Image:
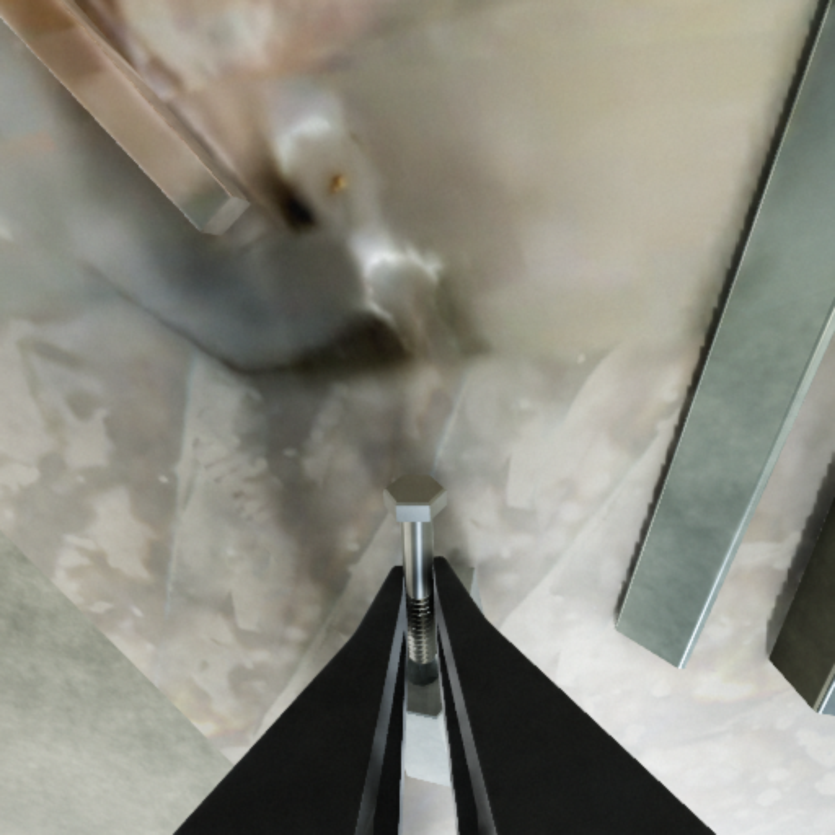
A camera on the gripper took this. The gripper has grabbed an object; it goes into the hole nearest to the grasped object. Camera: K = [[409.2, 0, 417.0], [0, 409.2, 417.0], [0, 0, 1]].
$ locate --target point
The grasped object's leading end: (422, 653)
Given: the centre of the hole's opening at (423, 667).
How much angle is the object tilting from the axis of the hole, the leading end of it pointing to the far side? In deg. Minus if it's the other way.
4
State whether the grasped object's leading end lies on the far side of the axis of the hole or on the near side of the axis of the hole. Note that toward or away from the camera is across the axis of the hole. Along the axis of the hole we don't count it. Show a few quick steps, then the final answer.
Leading end at (422, 653), hole at (423, 667)
Gap along the axis ≈ 3.0 mm
Pushed straight in, it lands at (424, 660)
Its miss has a component of 6.0 px to the far side
Scale that way ≈ 3.14 px/mm
Offset = 6.0 / 3.14 = 1.9 mm
So: Far side
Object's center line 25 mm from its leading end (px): (419, 584)
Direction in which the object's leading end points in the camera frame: [0.04, 0.93, 0.37]
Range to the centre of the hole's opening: 13.4 cm
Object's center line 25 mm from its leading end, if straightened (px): (403, 584)
